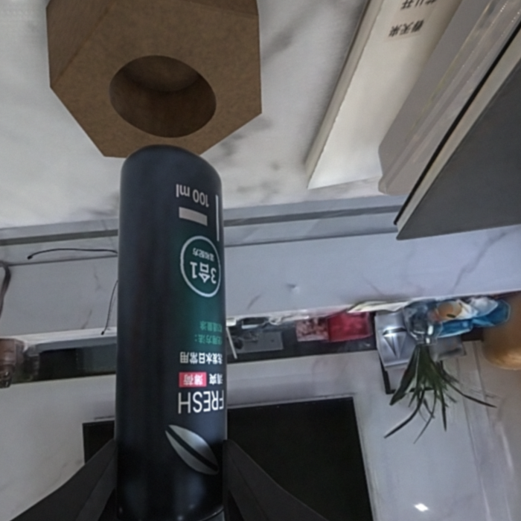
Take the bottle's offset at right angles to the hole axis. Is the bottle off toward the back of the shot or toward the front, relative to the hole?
Toward the front

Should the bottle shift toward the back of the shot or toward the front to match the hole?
Toward the back

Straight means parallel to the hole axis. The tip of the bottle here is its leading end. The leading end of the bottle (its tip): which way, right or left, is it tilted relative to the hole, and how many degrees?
Right, 5°

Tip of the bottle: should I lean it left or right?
Left.
